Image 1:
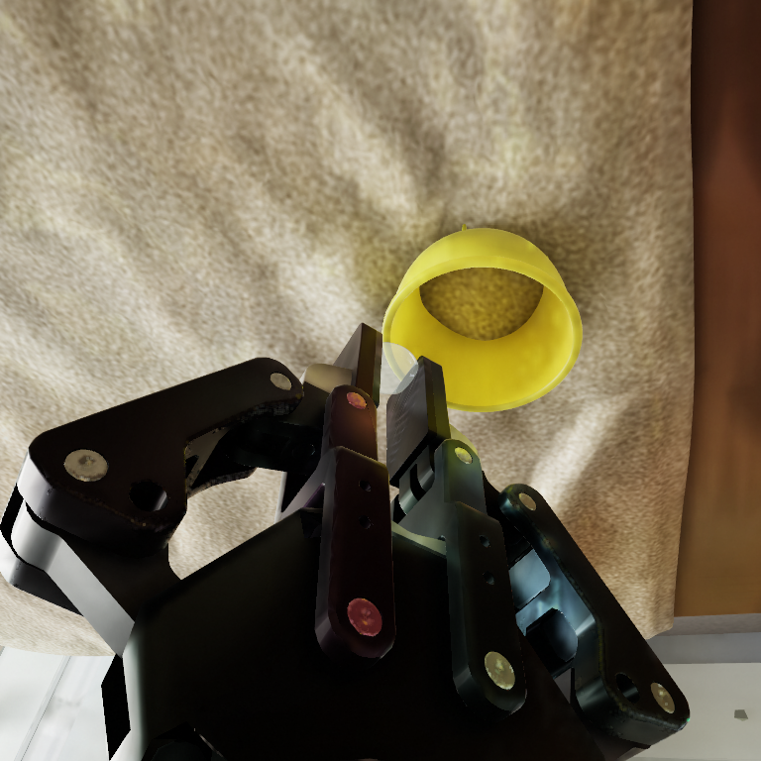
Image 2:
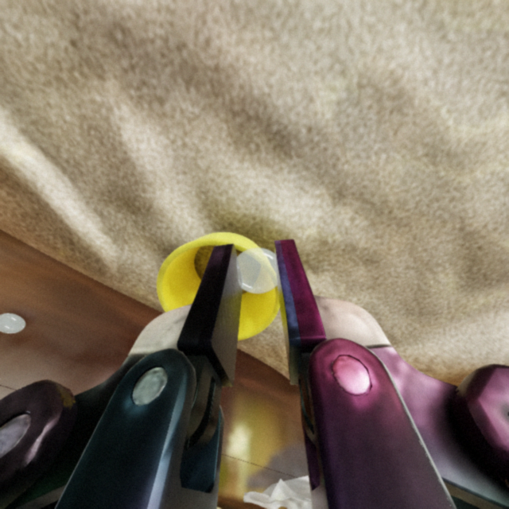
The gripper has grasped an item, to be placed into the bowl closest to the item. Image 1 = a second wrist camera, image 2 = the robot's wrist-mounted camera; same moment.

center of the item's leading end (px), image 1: (388, 362)
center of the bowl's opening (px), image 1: (479, 345)
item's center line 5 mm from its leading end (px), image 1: (386, 373)
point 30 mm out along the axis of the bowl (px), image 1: (478, 417)
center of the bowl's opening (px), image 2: (218, 298)
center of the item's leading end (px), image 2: (257, 267)
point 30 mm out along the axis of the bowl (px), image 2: (198, 358)
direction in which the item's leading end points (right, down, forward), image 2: [0.02, -0.43, 0.90]
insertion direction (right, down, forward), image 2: [0.03, -0.42, 0.91]
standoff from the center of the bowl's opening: 5 mm
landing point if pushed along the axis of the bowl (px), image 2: (257, 261)
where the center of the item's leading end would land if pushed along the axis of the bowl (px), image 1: (390, 351)
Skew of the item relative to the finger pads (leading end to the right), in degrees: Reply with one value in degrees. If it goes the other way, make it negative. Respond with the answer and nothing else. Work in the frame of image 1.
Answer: 0.8
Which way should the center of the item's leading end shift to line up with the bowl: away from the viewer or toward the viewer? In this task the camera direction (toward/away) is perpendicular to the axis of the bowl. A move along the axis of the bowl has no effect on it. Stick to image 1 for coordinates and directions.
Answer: toward
